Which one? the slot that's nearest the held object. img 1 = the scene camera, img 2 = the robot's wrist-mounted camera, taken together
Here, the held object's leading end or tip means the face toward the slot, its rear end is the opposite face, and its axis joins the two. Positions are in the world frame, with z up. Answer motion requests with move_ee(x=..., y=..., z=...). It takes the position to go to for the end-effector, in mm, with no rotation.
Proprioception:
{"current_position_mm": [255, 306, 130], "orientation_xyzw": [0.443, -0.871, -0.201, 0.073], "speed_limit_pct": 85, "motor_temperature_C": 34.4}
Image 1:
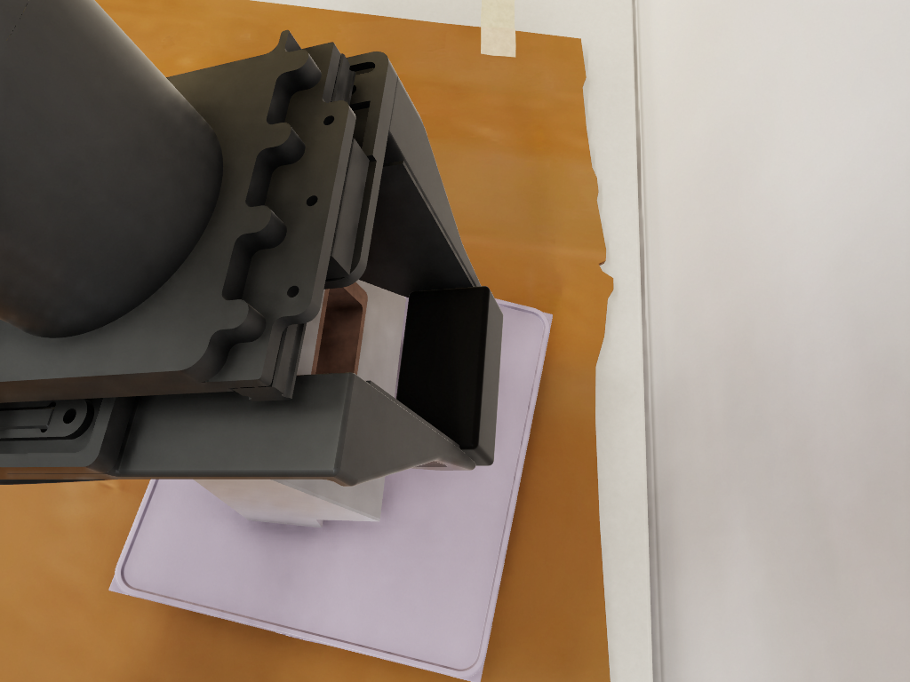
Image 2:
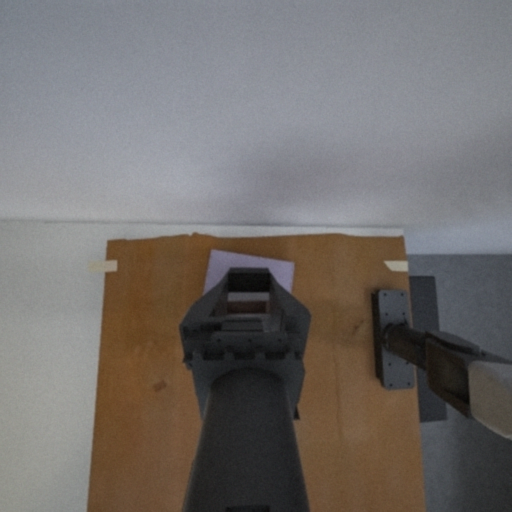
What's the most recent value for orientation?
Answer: [0.443, -0.871, -0.201, 0.073]
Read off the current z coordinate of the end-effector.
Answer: 130 mm
